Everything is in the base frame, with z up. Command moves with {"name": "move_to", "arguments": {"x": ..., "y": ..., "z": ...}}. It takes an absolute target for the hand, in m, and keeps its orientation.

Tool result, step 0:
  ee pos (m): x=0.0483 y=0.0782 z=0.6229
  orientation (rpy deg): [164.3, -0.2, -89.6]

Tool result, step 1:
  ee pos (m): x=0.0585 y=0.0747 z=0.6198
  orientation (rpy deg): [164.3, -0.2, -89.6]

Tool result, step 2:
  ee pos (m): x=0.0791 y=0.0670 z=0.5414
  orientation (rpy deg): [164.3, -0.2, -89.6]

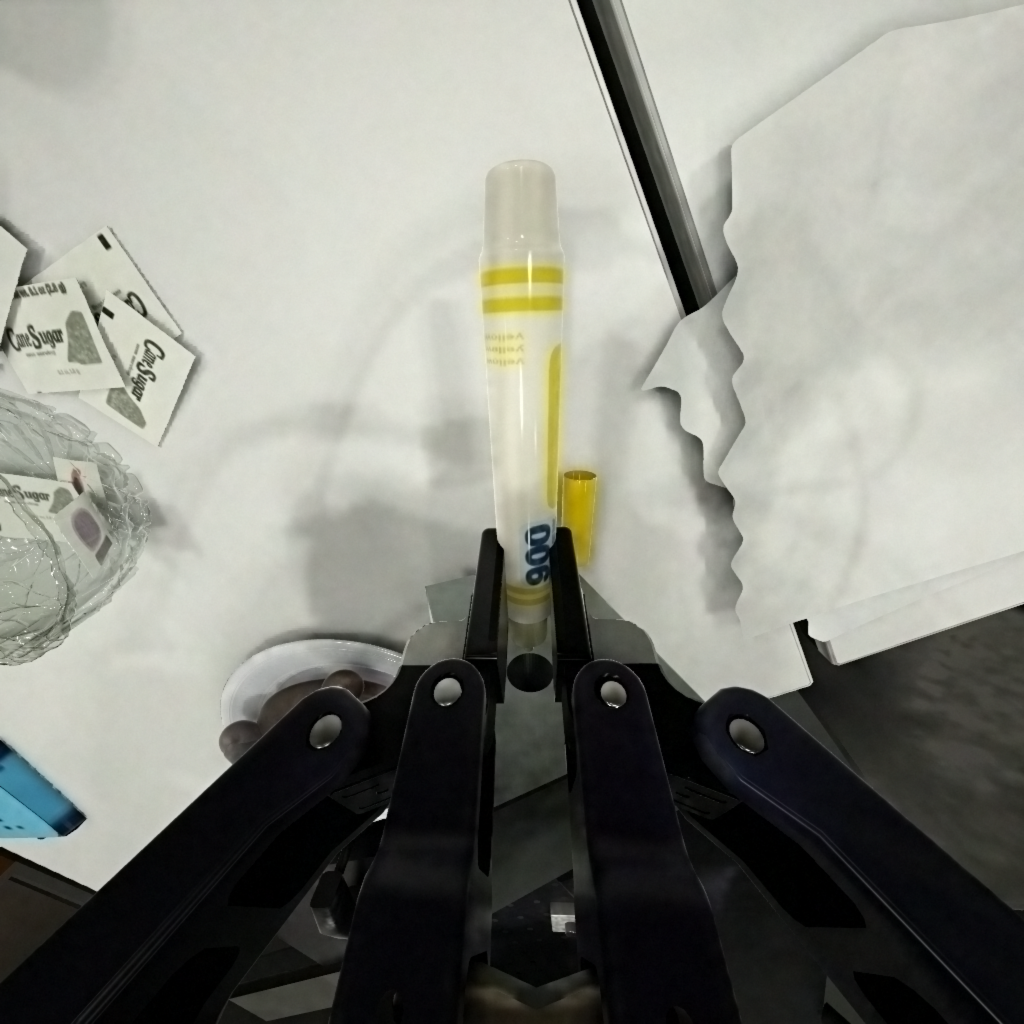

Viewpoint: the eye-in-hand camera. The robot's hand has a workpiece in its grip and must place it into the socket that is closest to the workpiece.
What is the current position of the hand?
x=0.0791 y=0.0670 z=0.5414
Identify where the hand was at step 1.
x=0.0585 y=0.0747 z=0.6198
